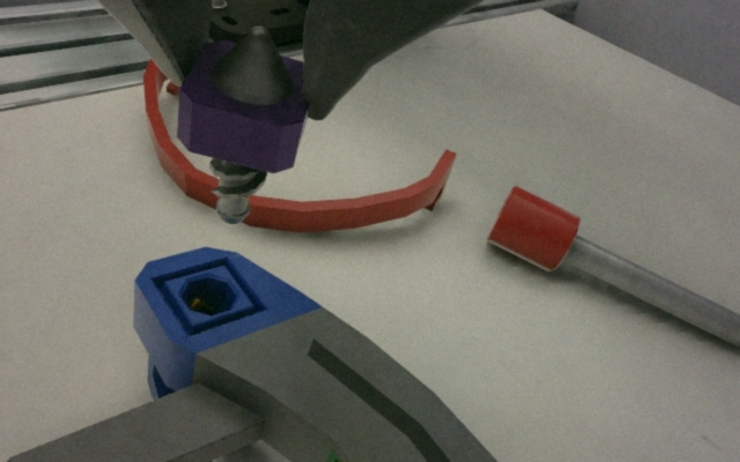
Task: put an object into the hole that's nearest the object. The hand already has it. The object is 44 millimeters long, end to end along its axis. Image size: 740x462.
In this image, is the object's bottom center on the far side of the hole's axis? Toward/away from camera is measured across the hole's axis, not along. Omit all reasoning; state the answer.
no
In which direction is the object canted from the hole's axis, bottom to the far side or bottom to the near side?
far side
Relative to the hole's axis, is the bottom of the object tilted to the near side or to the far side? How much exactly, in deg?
far side, 7°
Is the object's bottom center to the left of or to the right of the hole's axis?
right
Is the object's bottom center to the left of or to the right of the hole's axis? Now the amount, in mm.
right, 3 mm
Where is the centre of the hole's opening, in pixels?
(209, 293)
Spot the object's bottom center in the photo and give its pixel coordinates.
(231, 216)
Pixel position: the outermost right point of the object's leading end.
(246, 218)
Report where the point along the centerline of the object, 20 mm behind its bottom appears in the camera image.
(243, 142)
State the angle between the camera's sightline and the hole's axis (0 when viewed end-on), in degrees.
45°
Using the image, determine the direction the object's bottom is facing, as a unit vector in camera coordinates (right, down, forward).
[-0.25, 0.68, 0.69]
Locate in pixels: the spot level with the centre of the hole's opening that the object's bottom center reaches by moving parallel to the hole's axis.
(219, 303)
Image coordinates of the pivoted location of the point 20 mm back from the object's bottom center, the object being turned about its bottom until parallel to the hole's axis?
(243, 134)
